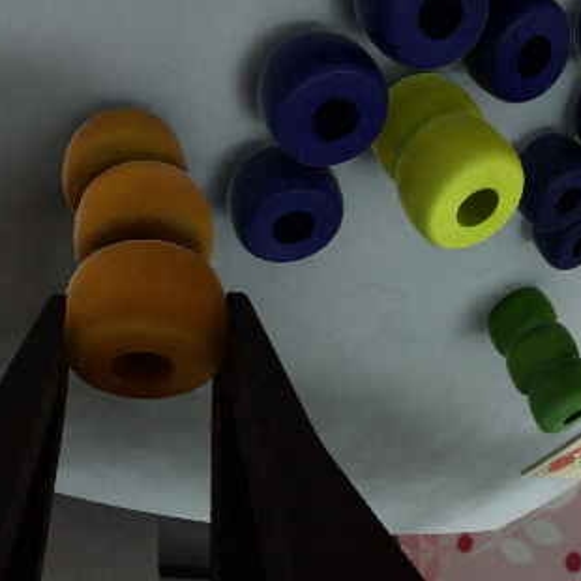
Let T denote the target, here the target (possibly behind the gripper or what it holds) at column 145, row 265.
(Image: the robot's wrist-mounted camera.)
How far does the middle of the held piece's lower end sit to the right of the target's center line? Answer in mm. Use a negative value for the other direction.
0.1
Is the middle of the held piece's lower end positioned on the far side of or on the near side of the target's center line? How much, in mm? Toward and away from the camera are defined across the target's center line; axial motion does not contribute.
near side, 2.2 mm
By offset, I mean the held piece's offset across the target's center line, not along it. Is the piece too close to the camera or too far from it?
Too close
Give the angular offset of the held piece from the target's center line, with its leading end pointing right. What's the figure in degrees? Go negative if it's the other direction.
4.2
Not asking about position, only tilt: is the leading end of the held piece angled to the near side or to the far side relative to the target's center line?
near side
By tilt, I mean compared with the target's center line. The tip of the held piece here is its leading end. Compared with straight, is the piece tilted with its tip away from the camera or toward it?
It's tilted with its tip toward the camera.
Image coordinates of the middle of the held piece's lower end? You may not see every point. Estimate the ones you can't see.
(147, 281)
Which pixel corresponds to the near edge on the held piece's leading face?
(144, 233)
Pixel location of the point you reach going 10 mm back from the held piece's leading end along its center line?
(144, 326)
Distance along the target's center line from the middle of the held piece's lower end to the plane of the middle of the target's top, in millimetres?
6.3 mm
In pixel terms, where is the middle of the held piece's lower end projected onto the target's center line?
(146, 289)
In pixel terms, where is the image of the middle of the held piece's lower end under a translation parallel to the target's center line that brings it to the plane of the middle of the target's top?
(145, 257)
